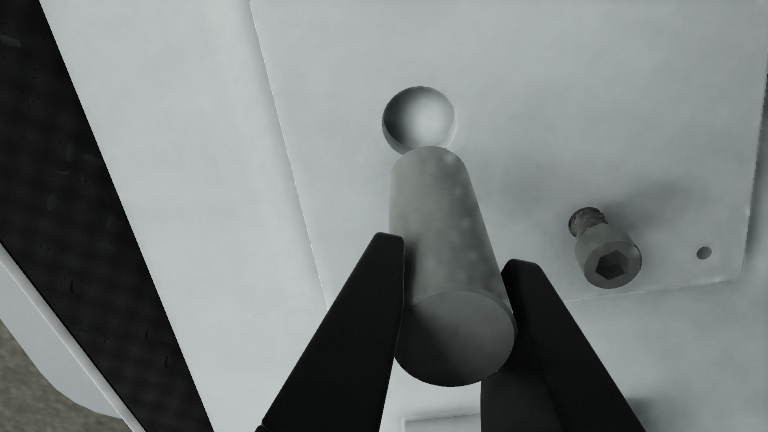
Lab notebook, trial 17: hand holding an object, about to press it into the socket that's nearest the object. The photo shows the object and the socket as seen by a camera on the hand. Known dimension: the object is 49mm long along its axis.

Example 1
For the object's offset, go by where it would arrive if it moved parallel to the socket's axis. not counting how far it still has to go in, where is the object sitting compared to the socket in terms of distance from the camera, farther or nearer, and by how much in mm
farther, 4.7 mm
